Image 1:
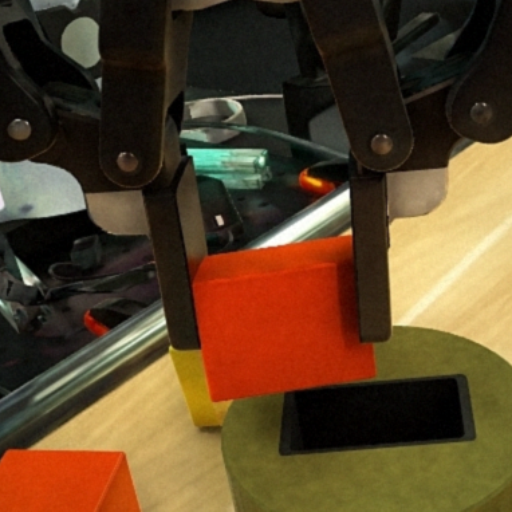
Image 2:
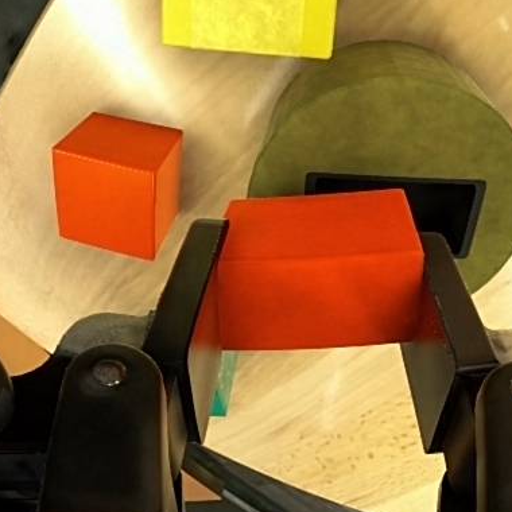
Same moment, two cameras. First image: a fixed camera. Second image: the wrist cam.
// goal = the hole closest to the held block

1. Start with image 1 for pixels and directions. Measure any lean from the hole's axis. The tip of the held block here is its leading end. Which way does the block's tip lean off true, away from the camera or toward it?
Toward
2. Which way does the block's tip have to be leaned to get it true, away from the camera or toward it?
Away
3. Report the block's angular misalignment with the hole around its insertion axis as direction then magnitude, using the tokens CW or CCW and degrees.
CCW 8
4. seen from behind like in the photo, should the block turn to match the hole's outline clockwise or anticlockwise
clockwise
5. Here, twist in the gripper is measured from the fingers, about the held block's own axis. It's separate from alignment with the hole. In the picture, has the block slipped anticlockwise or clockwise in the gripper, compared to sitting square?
anticlockwise
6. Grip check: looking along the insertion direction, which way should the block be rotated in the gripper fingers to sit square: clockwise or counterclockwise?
Clockwise
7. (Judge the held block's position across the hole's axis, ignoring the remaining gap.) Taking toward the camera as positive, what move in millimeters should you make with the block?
5.3 mm
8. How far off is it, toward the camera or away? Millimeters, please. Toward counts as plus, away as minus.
-5.3 mm
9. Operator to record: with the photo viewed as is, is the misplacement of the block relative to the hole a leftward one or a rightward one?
Leftward
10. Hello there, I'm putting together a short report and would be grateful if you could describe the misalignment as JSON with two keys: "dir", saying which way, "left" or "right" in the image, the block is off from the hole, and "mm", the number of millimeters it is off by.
{"dir": "left", "mm": 17.3}
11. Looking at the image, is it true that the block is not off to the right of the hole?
Yes
